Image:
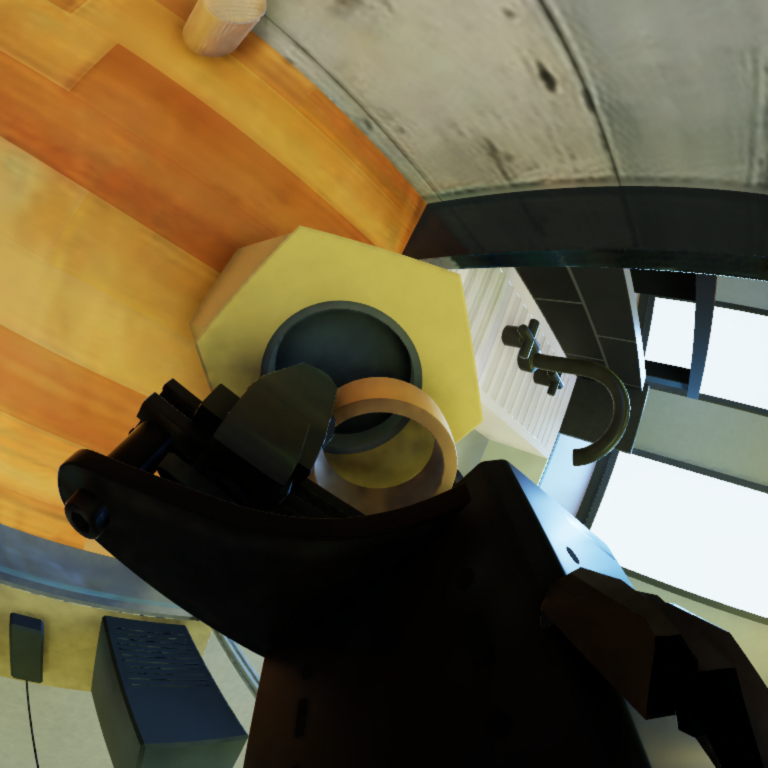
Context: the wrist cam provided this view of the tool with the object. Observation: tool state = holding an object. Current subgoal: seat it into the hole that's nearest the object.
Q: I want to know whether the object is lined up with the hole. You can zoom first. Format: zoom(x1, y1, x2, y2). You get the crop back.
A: zoom(160, 200, 580, 620)
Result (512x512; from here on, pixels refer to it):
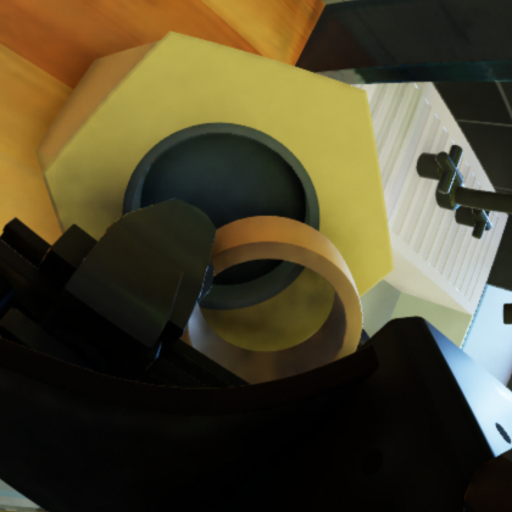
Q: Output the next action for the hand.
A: Shift the object 11.6 mm left and 15.7 mm towards the camera. Then guide it straight in.
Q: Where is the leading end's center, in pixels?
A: (265, 295)
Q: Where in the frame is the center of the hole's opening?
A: (219, 222)
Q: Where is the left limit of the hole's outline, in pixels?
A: (131, 218)
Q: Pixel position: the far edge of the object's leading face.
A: (261, 363)
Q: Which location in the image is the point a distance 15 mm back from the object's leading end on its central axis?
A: (267, 330)
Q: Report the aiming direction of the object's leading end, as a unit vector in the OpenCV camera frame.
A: [-0.03, -0.35, 0.94]
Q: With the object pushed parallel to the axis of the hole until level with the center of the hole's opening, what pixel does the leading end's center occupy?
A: (265, 285)
